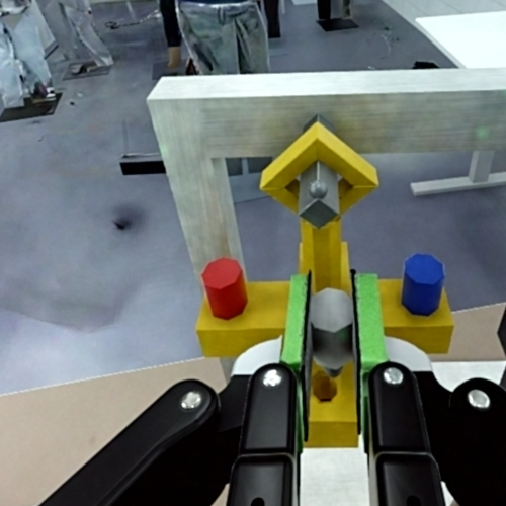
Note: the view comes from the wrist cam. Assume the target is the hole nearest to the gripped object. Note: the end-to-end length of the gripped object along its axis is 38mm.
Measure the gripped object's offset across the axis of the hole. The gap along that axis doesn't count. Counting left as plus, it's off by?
-3.3 mm
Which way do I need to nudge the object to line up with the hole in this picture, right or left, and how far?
Left, 3.3 mm
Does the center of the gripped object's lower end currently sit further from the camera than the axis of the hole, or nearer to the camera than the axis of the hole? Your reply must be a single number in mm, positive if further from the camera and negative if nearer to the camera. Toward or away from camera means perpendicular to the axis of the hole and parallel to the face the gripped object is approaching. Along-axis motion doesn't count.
+2.7
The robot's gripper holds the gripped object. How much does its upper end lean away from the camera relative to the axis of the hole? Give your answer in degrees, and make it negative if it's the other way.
+1
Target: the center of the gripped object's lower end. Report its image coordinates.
(333, 374)
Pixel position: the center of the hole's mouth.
(325, 386)
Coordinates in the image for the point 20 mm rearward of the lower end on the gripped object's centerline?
(332, 341)
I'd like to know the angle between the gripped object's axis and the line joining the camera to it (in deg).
30
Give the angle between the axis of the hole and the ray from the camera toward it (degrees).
27
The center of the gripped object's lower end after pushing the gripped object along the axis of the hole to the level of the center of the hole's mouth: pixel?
(333, 378)
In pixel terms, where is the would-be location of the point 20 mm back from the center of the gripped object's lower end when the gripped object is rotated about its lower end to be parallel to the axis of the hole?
(332, 342)
